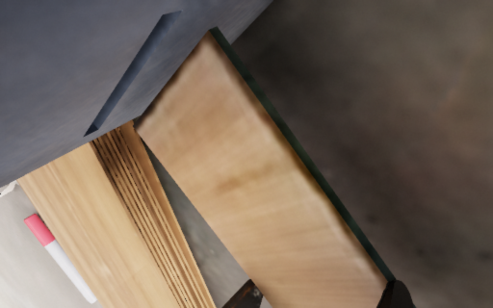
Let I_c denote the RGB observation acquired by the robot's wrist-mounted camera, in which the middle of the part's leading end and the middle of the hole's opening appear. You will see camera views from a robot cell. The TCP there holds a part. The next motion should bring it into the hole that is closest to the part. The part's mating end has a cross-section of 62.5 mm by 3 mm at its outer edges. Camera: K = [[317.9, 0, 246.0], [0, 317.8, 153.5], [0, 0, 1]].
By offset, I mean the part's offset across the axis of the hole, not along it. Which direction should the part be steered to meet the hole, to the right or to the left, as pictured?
It should be steered to the left.

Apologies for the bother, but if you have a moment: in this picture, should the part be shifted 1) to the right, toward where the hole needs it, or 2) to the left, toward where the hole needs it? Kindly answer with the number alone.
2

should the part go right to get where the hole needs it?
no
